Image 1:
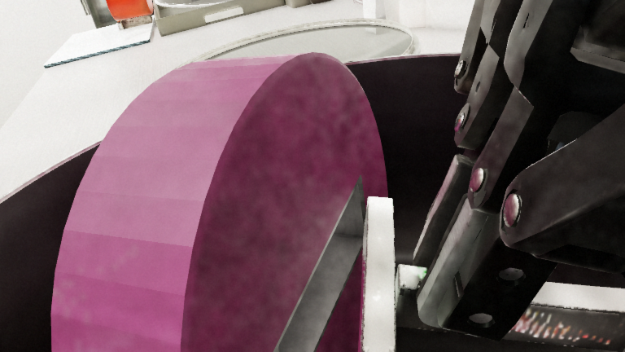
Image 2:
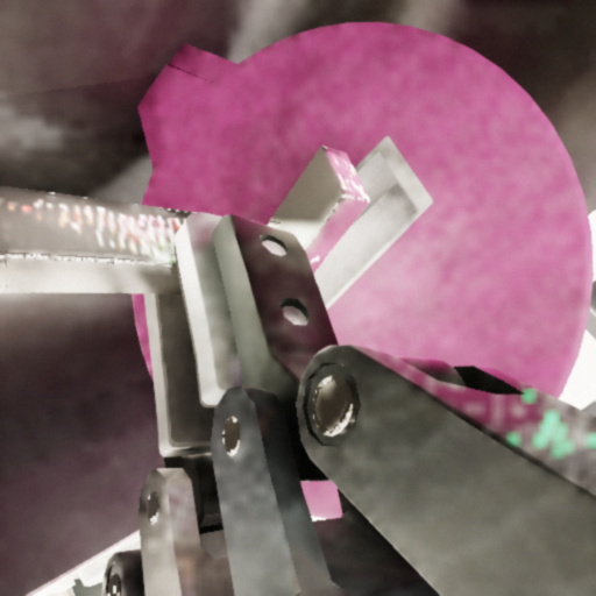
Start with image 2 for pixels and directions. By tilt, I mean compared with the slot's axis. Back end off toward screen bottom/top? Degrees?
Toward screen bottom, 2°
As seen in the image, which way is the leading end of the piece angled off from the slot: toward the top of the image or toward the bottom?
top
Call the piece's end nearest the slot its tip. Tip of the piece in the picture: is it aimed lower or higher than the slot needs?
higher
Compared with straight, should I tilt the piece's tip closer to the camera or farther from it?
Farther from the camera.
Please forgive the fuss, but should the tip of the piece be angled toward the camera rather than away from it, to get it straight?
No
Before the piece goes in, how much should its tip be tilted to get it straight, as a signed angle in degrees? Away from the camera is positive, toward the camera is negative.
+21°
